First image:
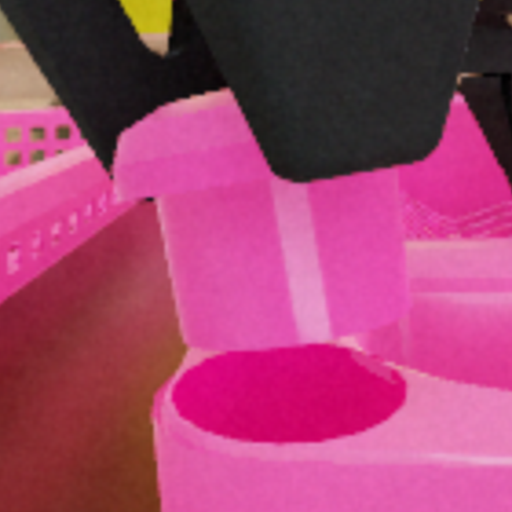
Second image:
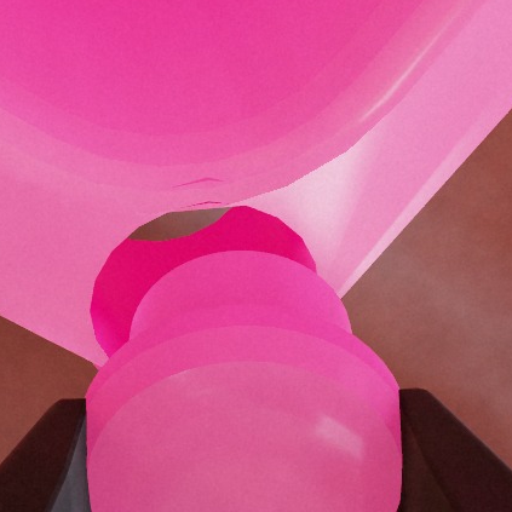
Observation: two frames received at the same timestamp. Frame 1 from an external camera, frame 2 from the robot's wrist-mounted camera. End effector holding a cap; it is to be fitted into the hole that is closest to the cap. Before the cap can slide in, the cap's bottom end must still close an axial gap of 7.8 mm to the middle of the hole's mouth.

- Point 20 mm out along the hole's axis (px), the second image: [246, 423]
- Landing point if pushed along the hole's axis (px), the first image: [298, 395]

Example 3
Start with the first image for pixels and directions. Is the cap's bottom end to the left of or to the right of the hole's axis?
Right

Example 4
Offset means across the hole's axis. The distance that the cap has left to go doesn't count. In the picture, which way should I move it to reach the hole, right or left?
left
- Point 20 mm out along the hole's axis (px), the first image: [280, 193]
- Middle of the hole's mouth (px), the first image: [287, 388]
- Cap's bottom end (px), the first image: [295, 321]

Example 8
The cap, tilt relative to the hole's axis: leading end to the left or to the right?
Right

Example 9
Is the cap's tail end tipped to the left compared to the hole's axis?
Yes
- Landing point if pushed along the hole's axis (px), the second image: [225, 299]
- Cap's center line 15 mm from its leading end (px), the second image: [243, 446]
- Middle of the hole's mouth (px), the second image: [205, 300]
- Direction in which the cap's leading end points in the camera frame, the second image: [-0.01, -0.49, 0.87]
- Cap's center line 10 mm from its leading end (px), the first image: [279, 218]
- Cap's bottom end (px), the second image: [240, 343]

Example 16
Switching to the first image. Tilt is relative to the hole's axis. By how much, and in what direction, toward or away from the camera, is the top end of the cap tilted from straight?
9° away from the camera

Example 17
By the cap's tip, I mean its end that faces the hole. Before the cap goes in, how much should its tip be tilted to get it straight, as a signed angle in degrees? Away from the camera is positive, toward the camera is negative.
+9°

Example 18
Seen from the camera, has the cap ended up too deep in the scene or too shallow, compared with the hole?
Too shallow

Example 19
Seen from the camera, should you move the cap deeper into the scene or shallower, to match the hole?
Deeper

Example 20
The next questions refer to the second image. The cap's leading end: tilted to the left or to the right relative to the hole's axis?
Right

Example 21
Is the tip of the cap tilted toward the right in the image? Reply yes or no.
yes

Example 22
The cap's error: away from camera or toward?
Away from the camera.

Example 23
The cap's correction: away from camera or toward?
Toward the camera.
